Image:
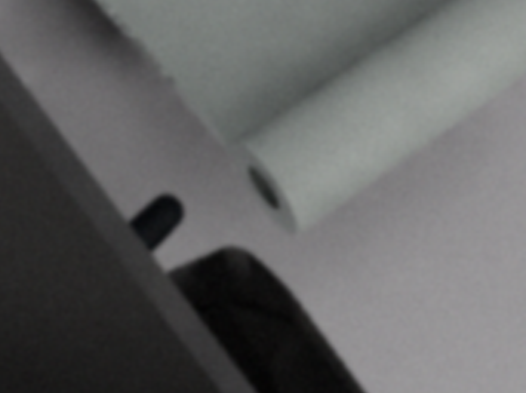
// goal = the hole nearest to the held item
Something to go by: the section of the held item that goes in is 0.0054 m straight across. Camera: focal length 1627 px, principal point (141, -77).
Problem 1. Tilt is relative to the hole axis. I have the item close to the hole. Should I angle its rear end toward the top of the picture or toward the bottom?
Top
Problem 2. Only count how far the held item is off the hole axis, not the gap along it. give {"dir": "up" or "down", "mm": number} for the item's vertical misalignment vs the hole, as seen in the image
{"dir": "up", "mm": 4.3}
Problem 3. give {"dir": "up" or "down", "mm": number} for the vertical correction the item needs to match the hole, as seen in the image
{"dir": "down", "mm": 4.3}
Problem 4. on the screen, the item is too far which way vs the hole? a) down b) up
b
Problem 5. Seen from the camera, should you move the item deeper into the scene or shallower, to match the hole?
Deeper
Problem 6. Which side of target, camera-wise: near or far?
Near.
